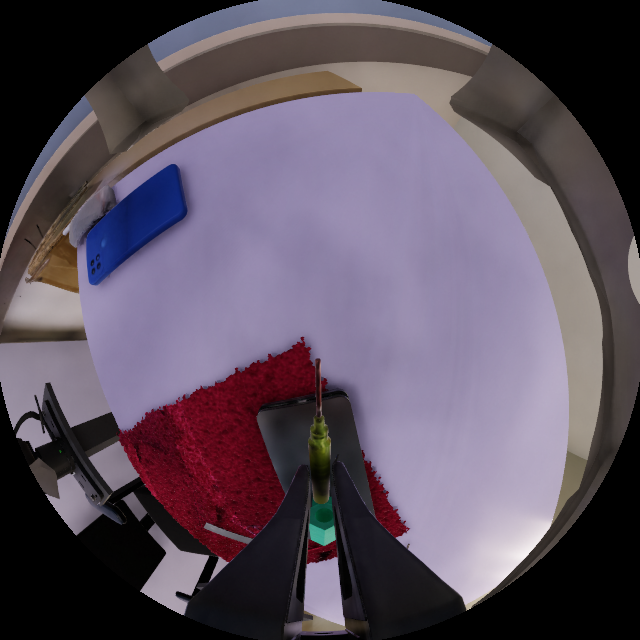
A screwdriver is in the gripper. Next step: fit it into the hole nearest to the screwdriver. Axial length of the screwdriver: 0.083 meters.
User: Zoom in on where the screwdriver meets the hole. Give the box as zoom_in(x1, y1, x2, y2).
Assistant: zoom_in(280, 440, 380, 540)
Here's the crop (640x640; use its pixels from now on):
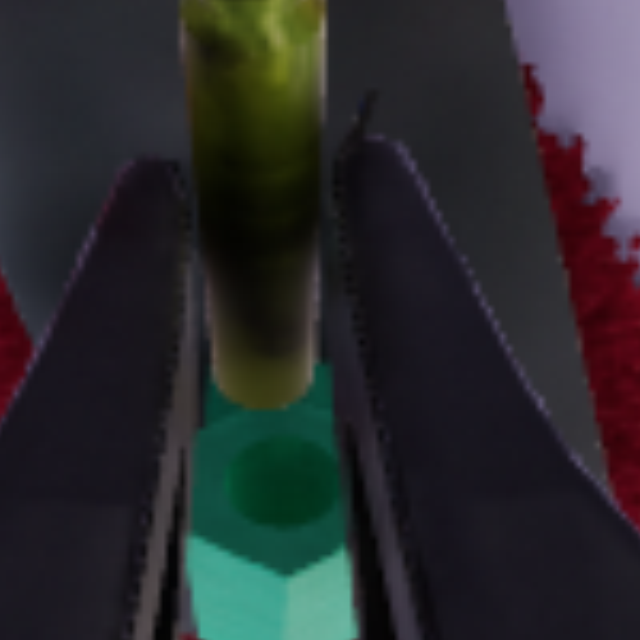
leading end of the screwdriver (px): x=264, y=373
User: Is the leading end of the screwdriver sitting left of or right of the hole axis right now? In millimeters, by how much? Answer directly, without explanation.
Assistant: left, 2 mm
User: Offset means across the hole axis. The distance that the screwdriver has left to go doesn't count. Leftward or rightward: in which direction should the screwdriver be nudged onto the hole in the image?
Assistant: Rightward
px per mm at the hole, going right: 11.1
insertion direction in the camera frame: [0.01, 0.94, 0.33]
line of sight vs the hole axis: 21°
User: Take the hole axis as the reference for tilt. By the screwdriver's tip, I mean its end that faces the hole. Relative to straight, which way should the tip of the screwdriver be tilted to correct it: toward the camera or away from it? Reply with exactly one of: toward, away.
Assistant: away
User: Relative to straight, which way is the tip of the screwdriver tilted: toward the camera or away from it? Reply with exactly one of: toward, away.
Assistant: toward
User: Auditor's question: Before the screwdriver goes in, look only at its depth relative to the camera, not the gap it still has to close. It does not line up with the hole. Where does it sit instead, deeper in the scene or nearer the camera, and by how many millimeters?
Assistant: Deeper in the scene, 2 mm
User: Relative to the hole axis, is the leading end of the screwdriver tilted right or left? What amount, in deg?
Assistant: right, 1°
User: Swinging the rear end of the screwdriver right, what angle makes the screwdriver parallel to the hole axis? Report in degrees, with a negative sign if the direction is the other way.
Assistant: 1
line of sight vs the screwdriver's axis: 29°
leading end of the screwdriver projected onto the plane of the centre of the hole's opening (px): x=264, y=463
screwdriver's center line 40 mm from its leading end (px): x=255, y=80
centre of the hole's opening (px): x=283, y=482
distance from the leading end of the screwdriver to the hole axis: 3 mm
